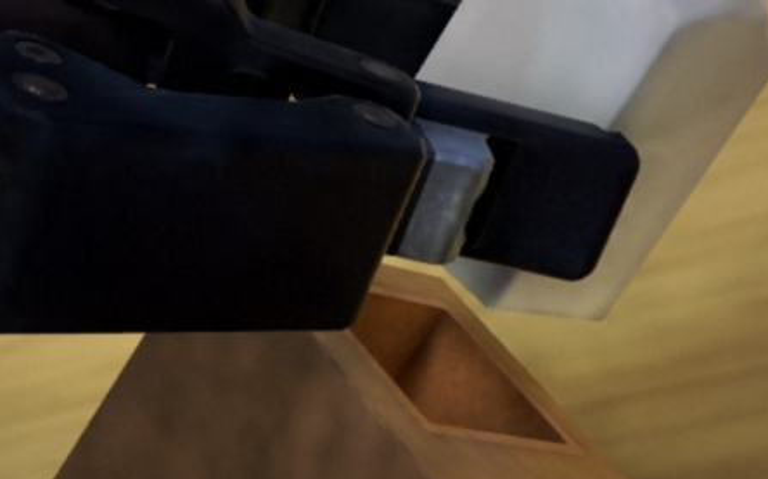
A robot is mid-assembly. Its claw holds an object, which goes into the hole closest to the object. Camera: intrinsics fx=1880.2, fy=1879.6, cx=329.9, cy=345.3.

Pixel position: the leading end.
(477, 254)
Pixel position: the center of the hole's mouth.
(438, 361)
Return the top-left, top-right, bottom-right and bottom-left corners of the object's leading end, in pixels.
(348, 182), (468, 205), (603, 324), (488, 311)
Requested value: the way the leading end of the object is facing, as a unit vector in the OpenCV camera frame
[-0.50, 0.79, 0.35]
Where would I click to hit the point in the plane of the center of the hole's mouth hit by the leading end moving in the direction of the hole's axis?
(422, 333)
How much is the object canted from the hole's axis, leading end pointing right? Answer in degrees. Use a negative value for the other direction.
2
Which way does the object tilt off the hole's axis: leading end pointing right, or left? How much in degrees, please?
2° right
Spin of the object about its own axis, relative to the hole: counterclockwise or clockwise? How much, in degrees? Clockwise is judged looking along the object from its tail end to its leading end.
6° counterclockwise
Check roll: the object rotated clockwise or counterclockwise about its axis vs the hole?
counterclockwise
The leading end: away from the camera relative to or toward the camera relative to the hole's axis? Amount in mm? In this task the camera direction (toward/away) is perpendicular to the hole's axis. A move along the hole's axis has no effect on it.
7 mm away
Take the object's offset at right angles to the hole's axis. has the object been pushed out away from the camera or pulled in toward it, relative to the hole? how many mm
pushed out away from the camera, 7 mm
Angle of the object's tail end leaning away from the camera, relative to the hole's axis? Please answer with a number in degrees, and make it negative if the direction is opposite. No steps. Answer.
0
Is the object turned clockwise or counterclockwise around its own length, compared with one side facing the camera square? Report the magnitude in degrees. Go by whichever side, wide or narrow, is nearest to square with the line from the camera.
31° clockwise
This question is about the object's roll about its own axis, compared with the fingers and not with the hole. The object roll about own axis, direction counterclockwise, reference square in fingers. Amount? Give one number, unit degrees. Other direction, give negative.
27
